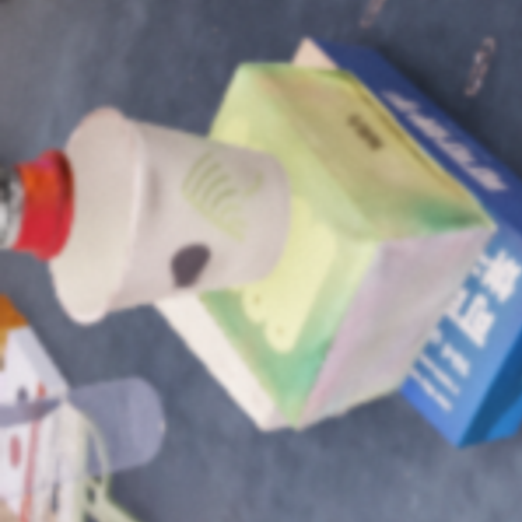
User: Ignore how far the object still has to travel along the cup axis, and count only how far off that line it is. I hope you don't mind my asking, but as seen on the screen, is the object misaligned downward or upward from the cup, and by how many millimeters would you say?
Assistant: Upward, 4.1 mm
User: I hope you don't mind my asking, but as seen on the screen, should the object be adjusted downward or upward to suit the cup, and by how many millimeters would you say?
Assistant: Downward, 4.1 mm
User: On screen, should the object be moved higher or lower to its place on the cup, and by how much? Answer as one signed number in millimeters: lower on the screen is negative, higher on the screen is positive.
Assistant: -4.1 mm
